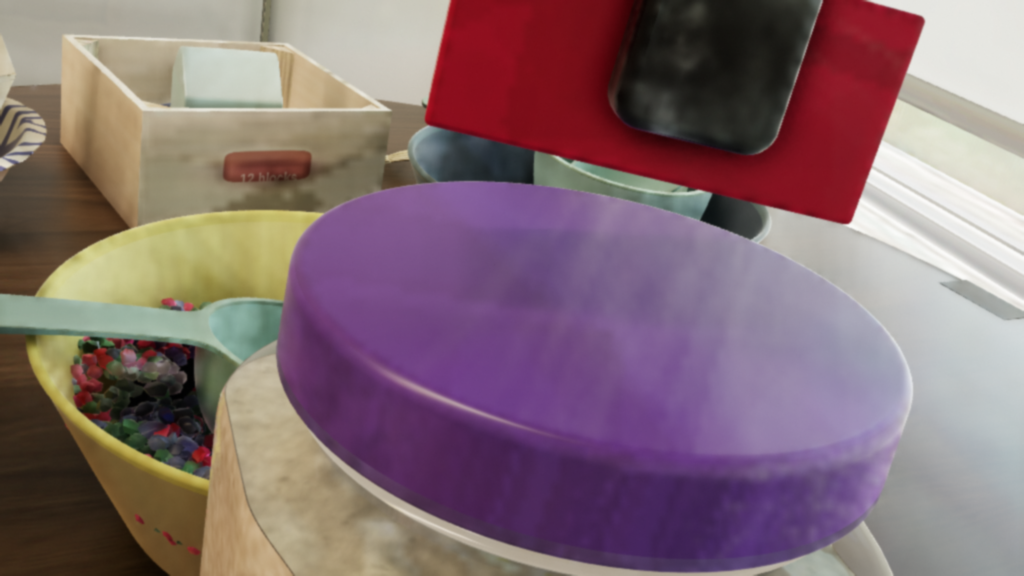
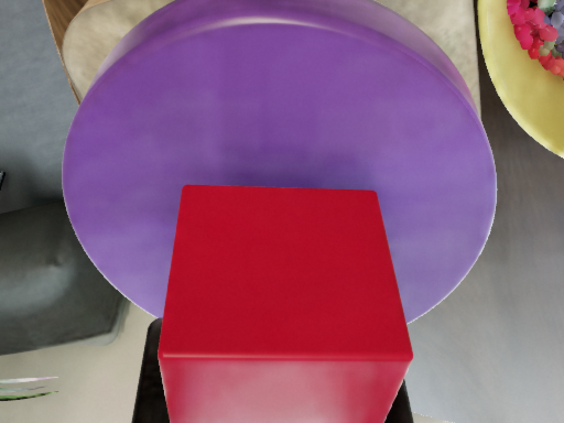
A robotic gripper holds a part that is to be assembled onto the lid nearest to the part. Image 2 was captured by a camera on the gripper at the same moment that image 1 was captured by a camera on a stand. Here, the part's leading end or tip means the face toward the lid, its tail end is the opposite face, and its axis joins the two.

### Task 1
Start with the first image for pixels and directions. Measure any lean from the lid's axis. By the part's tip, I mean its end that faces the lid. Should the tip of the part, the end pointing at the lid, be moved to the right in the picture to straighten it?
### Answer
Yes
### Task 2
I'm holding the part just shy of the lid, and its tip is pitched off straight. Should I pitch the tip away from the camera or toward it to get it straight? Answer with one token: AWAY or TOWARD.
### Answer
AWAY
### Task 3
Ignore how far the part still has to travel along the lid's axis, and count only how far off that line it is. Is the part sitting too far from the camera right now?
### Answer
No
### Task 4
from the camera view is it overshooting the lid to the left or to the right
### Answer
to the left
